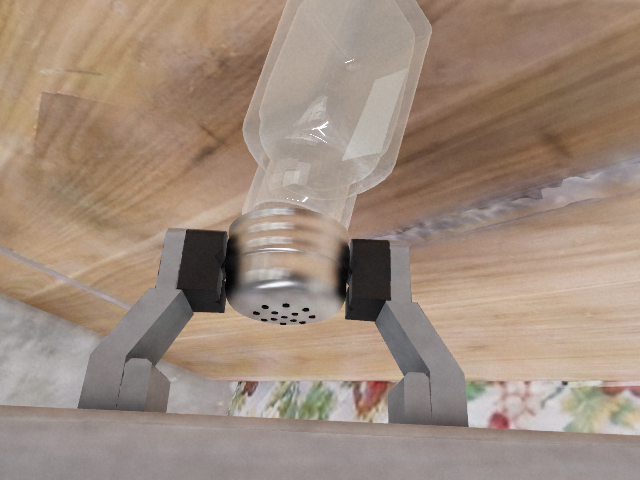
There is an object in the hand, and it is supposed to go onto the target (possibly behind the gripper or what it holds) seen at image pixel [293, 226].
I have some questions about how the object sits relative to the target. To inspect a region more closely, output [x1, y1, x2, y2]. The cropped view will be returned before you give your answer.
[150, 140, 370, 360]
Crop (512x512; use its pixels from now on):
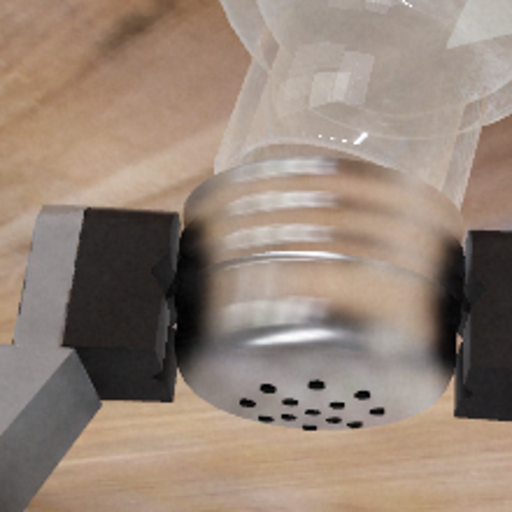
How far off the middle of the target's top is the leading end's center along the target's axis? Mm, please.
5 mm
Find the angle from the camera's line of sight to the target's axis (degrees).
63
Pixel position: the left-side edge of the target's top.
(213, 164)
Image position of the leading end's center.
(324, 227)
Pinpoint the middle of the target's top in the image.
(333, 202)
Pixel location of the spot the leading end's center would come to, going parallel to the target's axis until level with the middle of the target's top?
(336, 188)
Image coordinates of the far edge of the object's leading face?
(307, 284)
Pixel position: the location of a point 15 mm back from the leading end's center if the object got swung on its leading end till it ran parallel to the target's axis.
(287, 343)
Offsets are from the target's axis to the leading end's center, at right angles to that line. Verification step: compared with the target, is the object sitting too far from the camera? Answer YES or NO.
NO
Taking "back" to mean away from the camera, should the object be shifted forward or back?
back
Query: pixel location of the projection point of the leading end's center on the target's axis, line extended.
(321, 240)
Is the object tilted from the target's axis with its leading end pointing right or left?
Left
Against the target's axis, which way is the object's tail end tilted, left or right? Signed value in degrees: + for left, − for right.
-12
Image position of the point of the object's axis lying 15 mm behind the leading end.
(316, 348)
